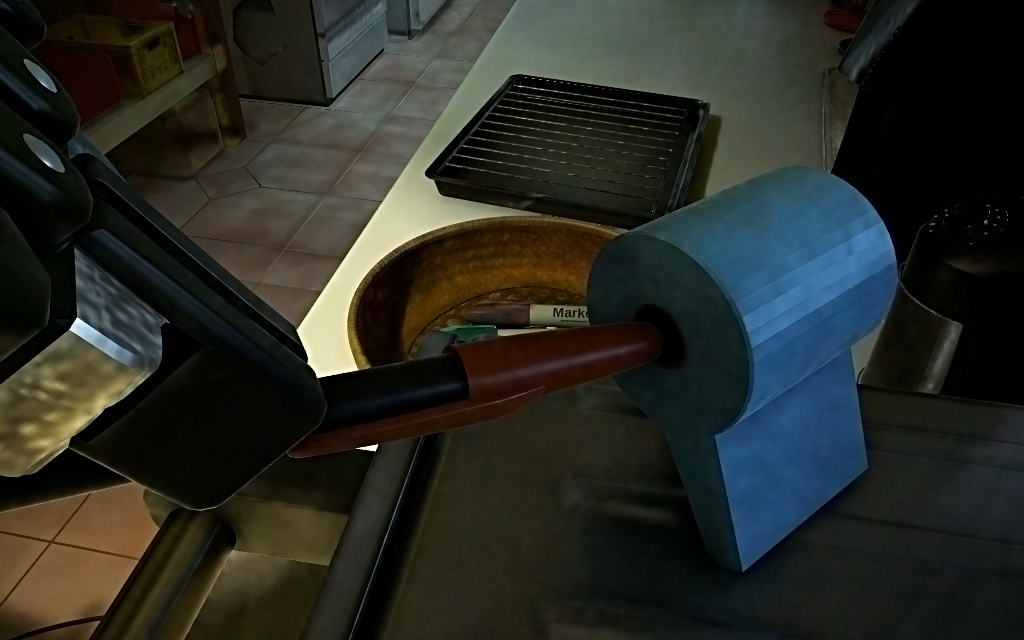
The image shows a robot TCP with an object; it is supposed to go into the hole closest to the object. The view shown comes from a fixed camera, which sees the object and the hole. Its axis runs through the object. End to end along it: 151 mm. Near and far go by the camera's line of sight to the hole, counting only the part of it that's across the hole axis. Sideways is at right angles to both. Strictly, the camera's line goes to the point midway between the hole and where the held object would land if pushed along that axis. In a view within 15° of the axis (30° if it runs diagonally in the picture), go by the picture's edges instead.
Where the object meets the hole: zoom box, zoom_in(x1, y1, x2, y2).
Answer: zoom_in(380, 200, 730, 550)
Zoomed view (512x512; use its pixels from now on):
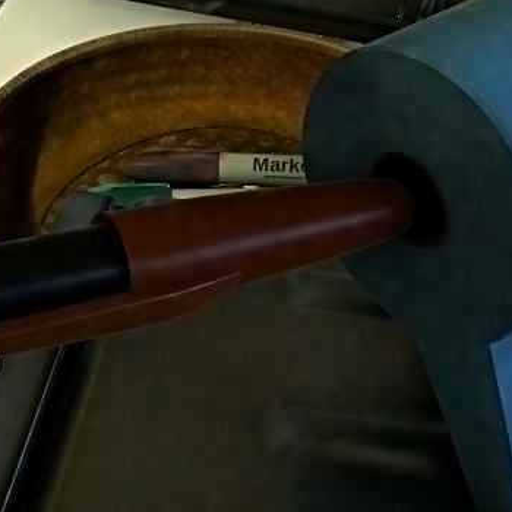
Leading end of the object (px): (397, 205)
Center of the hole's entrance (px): (408, 201)
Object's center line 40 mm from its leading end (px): (81, 270)
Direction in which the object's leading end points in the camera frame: [0.89, -0.15, 0.44]
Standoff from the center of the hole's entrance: 3.1 mm
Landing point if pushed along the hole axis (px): (415, 195)
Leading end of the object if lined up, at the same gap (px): (390, 211)
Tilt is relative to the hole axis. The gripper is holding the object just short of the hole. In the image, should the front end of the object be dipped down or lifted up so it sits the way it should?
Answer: up
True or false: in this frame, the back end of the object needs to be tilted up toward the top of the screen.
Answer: False
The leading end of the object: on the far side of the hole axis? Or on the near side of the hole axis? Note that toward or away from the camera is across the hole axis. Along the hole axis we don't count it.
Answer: Near side
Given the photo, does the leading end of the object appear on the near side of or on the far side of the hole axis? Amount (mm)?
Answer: Near side, 1.7 mm
